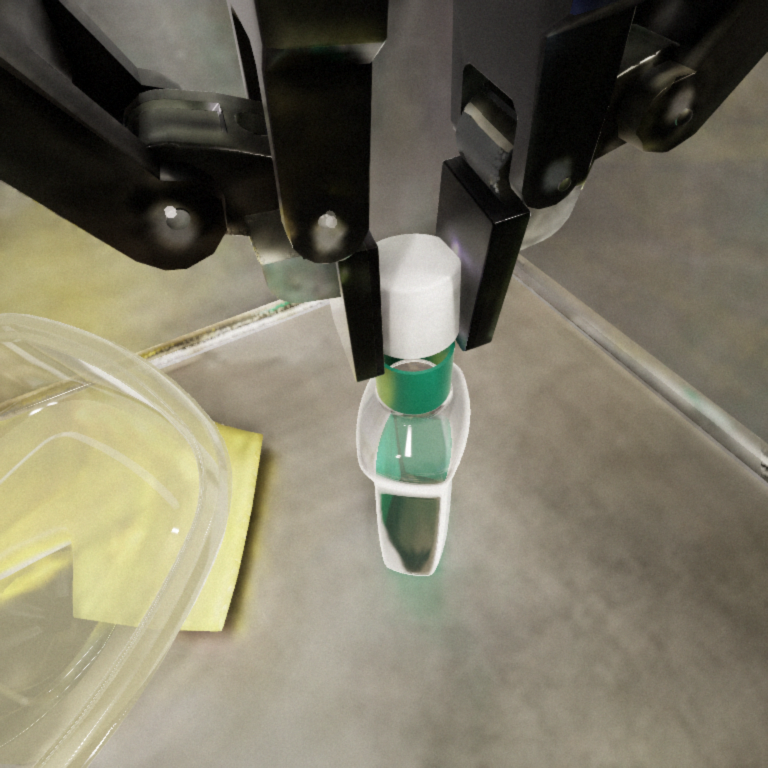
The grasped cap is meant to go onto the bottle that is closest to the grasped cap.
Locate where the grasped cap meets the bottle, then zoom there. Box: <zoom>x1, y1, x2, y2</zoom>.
<zoom>340, 230, 540, 430</zoom>
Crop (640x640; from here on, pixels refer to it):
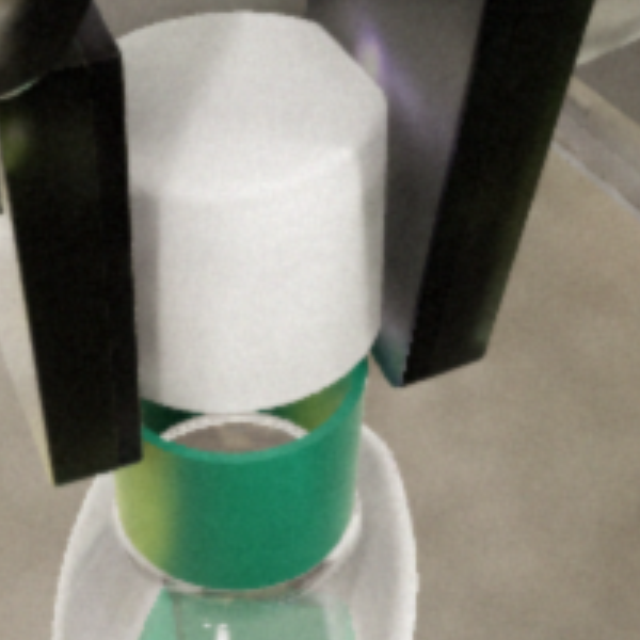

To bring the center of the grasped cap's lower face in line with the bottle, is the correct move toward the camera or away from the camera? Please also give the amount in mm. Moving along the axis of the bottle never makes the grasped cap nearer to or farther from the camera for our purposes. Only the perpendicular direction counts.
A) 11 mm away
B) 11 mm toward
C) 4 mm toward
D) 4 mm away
C

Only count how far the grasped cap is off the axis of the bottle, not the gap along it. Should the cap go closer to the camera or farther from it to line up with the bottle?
Closer

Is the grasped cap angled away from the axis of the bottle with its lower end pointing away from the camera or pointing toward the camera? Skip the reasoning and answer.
Toward

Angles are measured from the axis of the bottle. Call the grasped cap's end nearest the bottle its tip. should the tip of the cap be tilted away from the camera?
yes

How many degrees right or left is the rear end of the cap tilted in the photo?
3° left.

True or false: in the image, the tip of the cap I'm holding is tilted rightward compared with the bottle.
True
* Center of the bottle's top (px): [232, 359]
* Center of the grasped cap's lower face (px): [231, 310]
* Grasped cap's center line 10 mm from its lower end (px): [223, 201]
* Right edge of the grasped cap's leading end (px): [382, 301]
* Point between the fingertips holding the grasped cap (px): [221, 310]
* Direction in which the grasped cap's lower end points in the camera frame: [0.11, 0.67, 0.73]
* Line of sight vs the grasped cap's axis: 50°
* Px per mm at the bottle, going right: 13.3
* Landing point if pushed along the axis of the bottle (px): [231, 319]
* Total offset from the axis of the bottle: 4 mm
